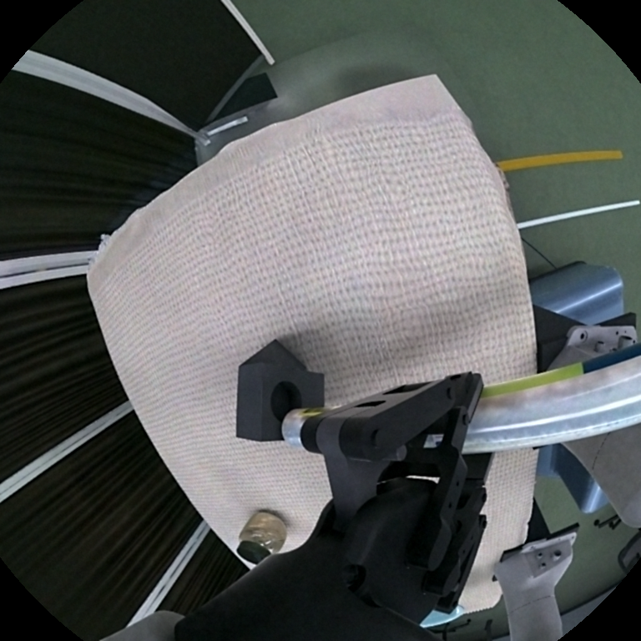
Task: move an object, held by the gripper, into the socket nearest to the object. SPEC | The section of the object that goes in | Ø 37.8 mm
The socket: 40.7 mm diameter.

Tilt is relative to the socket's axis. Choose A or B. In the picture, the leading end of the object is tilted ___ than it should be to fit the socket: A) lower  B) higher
A
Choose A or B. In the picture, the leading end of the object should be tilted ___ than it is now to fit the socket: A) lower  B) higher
B
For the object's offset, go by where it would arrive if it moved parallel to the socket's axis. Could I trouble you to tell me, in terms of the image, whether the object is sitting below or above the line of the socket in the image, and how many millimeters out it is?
Below, 25.0 mm
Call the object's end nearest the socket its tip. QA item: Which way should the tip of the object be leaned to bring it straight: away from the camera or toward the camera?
The tip should be leaned 8° toward the camera.
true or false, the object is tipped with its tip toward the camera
false
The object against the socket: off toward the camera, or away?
away
